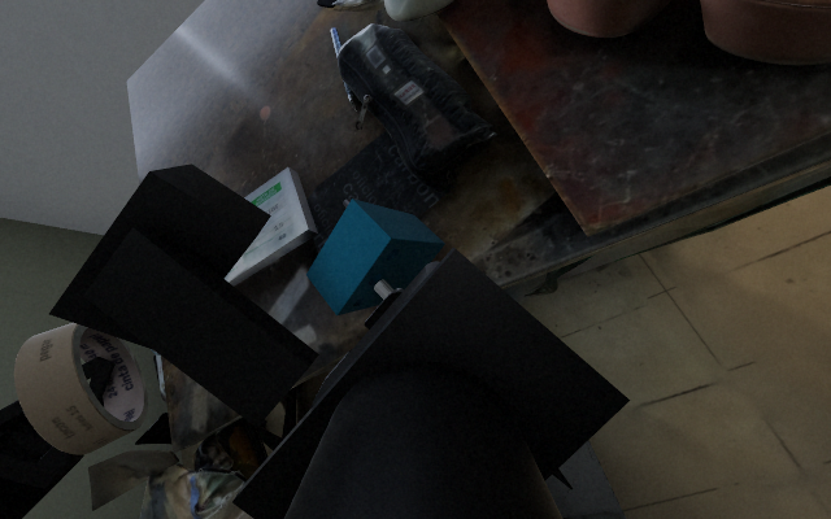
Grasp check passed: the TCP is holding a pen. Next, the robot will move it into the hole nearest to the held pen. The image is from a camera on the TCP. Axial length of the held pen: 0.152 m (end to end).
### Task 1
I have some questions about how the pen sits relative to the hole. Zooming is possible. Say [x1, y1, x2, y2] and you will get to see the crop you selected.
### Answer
[320, 210, 450, 340]
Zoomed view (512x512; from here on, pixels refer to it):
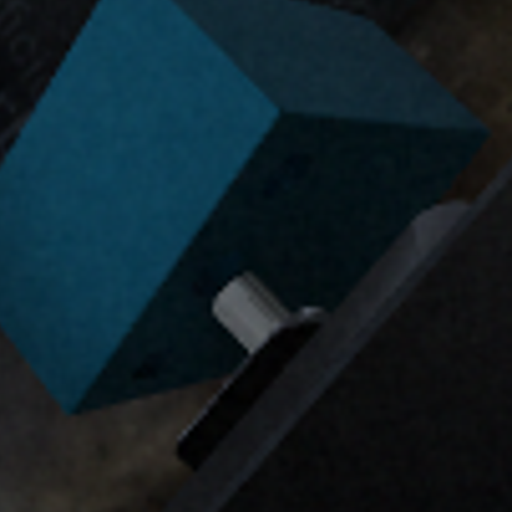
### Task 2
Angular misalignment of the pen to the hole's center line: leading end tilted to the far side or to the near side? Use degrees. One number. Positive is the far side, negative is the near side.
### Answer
1
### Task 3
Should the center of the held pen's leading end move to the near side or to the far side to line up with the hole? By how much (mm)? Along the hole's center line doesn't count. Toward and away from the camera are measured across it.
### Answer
Hard to tell from this view: somewhere between 9.0 mm to the near side and 1.0 mm to the far side. A closer look or another angle would help.
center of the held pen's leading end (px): (234, 293)
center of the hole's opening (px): (217, 274)
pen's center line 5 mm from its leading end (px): (252, 312)
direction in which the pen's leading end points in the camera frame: [-0.68, -0.64, 0.37]
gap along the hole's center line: 4.9 mm
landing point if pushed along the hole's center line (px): (218, 274)
